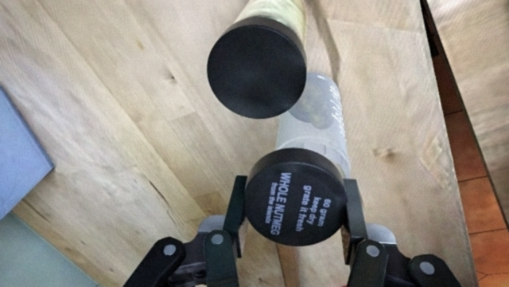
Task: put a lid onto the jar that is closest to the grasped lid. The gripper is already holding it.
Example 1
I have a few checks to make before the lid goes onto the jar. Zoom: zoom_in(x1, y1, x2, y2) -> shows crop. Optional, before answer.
zoom_in(180, 40, 370, 230)
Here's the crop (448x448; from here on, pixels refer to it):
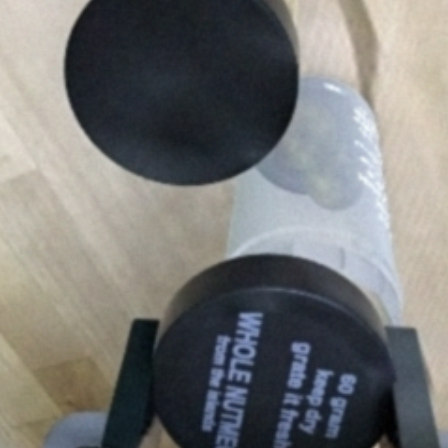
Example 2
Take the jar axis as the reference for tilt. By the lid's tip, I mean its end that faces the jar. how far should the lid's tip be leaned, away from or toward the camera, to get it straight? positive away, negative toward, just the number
-9°
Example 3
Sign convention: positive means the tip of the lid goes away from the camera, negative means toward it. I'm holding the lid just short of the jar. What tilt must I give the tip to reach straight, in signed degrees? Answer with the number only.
-9
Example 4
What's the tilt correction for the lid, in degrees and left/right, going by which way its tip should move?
3° right
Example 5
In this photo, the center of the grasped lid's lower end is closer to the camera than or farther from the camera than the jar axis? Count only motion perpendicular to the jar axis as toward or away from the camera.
Closer
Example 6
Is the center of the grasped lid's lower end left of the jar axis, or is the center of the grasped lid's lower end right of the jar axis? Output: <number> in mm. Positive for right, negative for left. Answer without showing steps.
-7.8
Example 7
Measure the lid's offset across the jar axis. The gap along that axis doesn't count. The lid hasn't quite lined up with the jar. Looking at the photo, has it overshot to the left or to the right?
It has overshot to the left.
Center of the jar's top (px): [306, 334]
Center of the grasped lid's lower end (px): [270, 355]
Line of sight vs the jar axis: 43°
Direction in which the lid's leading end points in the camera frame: [0.11, -0.45, 0.89]
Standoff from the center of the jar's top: 18.8 mm
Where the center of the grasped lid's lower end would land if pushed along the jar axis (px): [275, 299]
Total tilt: 10°
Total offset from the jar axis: 13.0 mm
